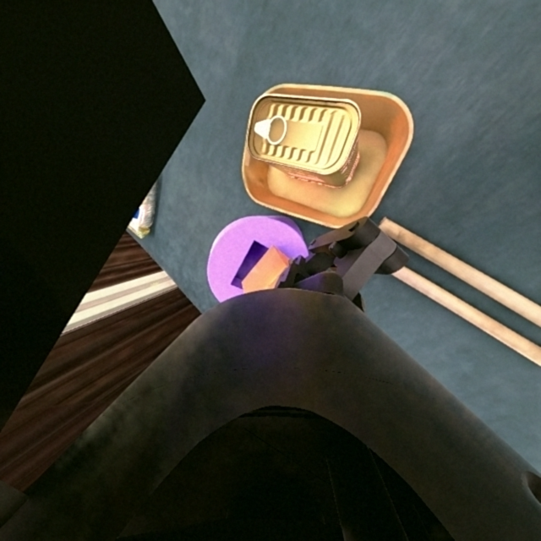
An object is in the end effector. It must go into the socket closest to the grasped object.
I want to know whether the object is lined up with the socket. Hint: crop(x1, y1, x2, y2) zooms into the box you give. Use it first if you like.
crop(170, 230, 310, 370)
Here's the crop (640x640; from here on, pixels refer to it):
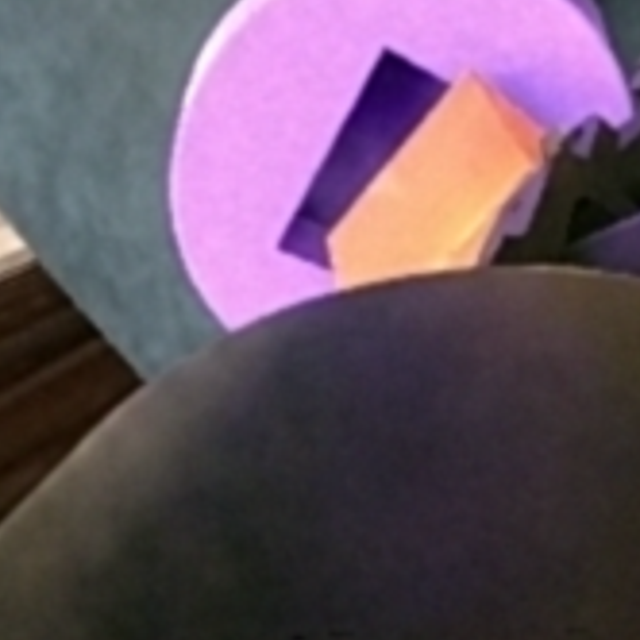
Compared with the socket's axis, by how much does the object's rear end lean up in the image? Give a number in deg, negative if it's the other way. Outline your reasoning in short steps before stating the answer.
Leading end at (471, 208)
10 mm back along its center line: (482, 227)
If it were straight, that would be at (482, 224)
The difference has a component of 3.0 px down in the image
At about 3.81 px/mm, that's 3.0 / 3.81 = 0.8 mm
Its rear end leans asin(0.8 / 10) = 5° that way, so its leading end points up in the image
=> -5
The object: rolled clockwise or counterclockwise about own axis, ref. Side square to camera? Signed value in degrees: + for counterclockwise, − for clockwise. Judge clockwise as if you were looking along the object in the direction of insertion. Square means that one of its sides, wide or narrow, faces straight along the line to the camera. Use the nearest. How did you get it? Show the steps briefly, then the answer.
Across its leading end, its midline runs from (404, 284) to (542, 127)
Square to the camera, that would run from (379, 261) to (564, 154)
So it's rolled about 22° counterclockwise
=> 22
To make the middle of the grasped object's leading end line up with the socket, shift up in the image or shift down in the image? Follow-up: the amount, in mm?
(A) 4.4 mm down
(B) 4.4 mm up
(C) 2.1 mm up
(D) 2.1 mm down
C
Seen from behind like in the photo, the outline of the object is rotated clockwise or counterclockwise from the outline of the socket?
clockwise
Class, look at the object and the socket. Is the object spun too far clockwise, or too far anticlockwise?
clockwise
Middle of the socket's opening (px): (422, 194)
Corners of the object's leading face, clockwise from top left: (468, 67), (607, 180), (474, 326), (325, 237)
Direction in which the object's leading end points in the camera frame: [-0.25, -0.43, 0.87]
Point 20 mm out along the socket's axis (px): (440, 226)
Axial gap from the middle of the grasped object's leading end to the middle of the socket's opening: 7.1 mm
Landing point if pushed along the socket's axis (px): (464, 197)
